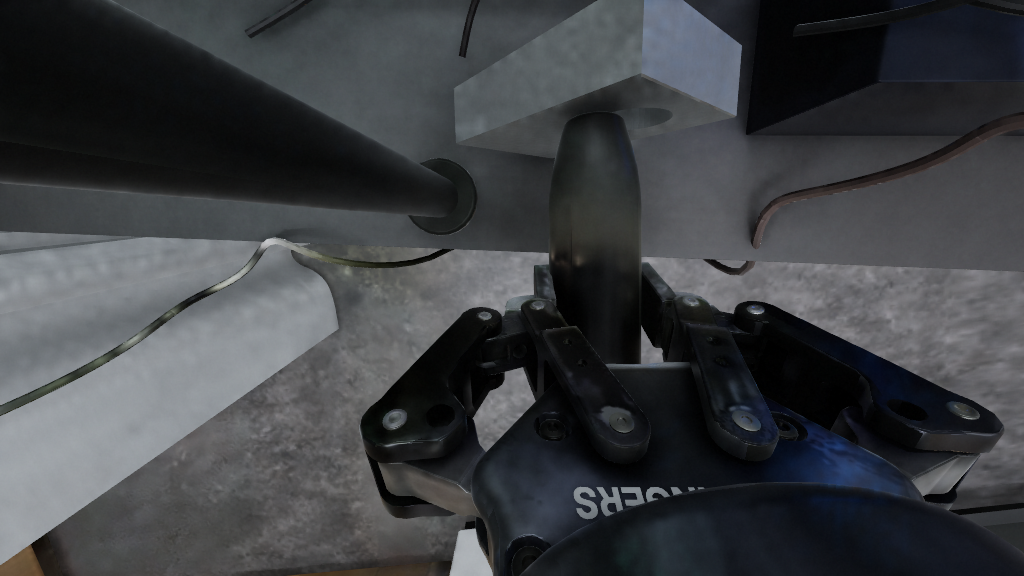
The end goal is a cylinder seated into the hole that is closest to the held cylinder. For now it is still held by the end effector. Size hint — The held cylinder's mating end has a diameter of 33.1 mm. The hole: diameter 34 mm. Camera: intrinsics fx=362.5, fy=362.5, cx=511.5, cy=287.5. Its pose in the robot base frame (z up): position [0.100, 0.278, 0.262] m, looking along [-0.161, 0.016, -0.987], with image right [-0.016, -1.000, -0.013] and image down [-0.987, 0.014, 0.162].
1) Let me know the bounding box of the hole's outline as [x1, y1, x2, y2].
[592, 107, 672, 130]
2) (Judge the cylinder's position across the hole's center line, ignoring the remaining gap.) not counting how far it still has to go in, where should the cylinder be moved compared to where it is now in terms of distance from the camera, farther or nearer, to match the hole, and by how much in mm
farther, 14.9 mm
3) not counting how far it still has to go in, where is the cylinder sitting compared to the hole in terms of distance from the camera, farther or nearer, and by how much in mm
nearer, 14.9 mm
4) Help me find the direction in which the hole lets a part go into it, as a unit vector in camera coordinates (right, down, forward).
[-0.02, -0.99, -0.16]
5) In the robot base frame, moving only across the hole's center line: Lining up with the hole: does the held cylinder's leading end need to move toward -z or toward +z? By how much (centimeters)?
-z, 1.05 cm
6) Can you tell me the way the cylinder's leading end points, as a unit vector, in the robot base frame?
[1.00, 0.00, -0.09]
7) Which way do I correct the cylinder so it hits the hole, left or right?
right
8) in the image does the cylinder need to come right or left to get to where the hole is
right
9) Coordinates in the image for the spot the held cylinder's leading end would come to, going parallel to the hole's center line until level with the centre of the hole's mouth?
(593, 113)
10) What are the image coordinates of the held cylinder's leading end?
(593, 121)
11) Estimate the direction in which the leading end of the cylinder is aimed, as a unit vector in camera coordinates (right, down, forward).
[-0.02, -1.00, -0.07]
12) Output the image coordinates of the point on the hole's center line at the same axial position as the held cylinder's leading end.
(631, 127)
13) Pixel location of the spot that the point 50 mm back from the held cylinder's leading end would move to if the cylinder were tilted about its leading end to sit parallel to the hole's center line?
(591, 241)
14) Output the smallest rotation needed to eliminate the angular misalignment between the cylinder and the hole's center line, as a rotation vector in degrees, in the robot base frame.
[0, -5, 0]
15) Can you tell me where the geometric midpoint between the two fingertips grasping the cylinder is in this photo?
(587, 282)
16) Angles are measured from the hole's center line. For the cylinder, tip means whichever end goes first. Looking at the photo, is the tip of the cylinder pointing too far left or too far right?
It's pointing too far left.
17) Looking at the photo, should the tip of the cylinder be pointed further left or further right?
It should be pointed further right.
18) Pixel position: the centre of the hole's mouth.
(631, 120)
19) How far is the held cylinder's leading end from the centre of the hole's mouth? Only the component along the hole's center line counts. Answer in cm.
0.32 cm
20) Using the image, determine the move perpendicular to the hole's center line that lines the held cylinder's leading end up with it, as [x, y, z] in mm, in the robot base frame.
[0.0, -19.1, -10.5]
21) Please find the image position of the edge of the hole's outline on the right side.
(672, 116)
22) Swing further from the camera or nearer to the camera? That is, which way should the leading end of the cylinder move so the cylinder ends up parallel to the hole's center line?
Nearer
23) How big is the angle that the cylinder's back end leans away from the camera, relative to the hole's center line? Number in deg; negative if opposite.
-5
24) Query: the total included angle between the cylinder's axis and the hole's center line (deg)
5°
